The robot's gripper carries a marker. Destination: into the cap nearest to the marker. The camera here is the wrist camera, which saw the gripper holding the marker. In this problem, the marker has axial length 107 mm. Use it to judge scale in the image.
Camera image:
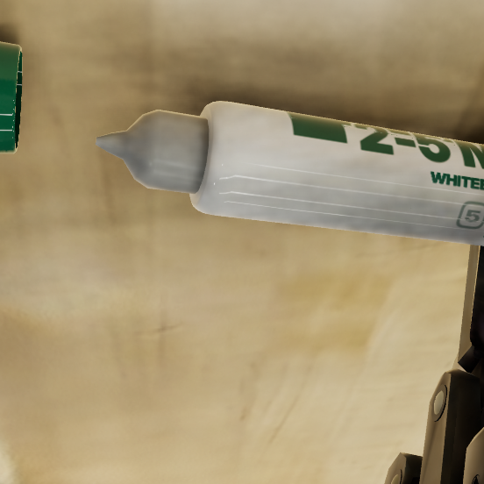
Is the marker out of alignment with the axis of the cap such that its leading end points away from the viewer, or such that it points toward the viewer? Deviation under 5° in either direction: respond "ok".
ok
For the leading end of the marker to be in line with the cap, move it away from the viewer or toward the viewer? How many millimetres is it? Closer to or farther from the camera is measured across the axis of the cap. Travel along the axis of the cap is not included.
Hard to tell from this view: somewhere between 4.0 mm toward and 6.0 mm away. A closer look or another angle would help.
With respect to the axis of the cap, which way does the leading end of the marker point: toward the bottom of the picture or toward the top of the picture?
up
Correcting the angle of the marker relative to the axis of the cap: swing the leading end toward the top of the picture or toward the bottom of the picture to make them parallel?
down
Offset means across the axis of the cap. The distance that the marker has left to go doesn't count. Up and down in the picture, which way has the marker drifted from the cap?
Down
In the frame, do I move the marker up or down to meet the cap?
up
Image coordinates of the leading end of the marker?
[95, 140]
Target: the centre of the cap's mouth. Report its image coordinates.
[18, 99]
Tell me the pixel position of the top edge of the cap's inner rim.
[21, 50]
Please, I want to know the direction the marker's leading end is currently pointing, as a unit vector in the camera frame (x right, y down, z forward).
[-0.89, -0.12, -0.44]
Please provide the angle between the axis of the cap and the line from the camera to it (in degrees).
87.1
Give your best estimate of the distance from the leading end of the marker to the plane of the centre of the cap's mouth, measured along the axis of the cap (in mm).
10.4
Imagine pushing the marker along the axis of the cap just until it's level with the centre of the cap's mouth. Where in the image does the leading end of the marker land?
[17, 135]
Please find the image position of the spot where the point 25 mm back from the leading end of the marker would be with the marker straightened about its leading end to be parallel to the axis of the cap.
[267, 152]
